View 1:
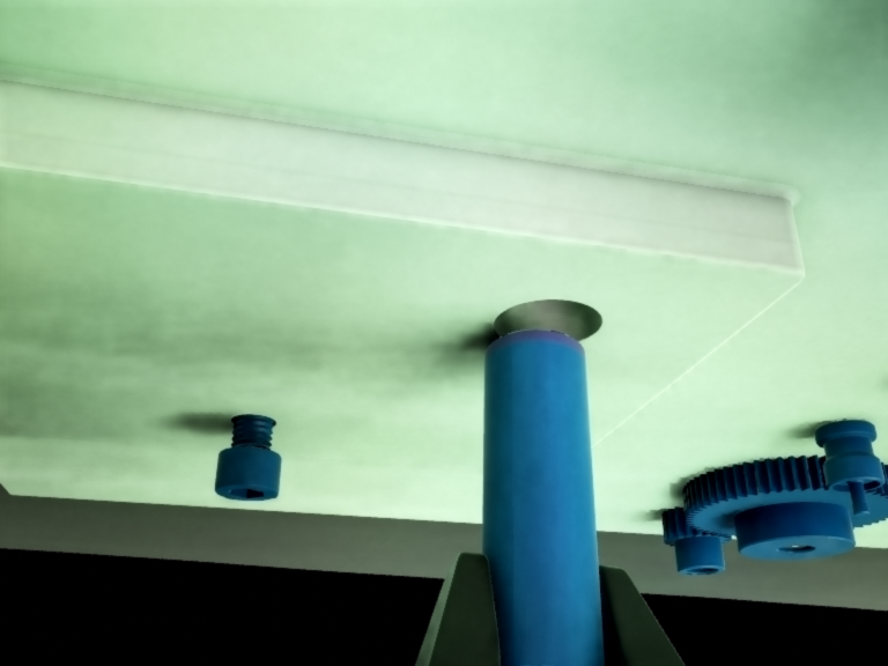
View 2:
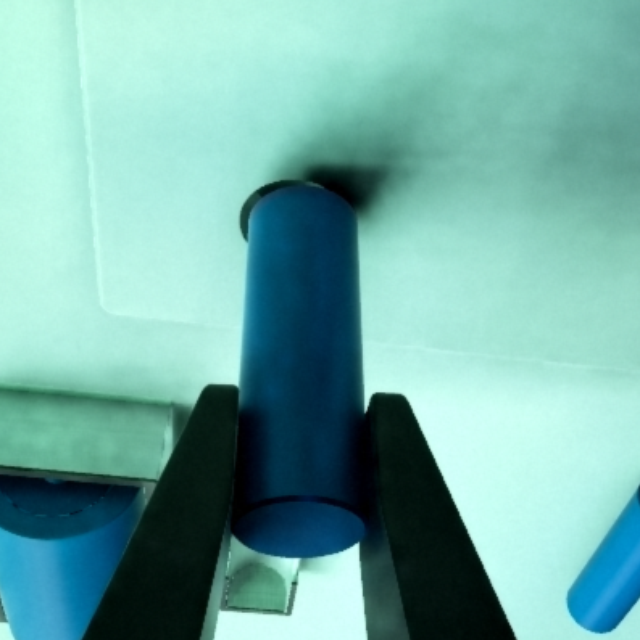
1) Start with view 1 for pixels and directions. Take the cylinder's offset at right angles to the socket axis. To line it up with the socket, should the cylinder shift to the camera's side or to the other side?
the camera's side
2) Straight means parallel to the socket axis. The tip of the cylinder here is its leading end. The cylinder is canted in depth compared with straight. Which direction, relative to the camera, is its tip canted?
Away from the camera
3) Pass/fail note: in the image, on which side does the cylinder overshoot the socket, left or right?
Left
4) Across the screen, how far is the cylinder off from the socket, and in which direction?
2.2 mm to the left
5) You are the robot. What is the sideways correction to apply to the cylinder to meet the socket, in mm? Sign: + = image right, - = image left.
+2.2 mm
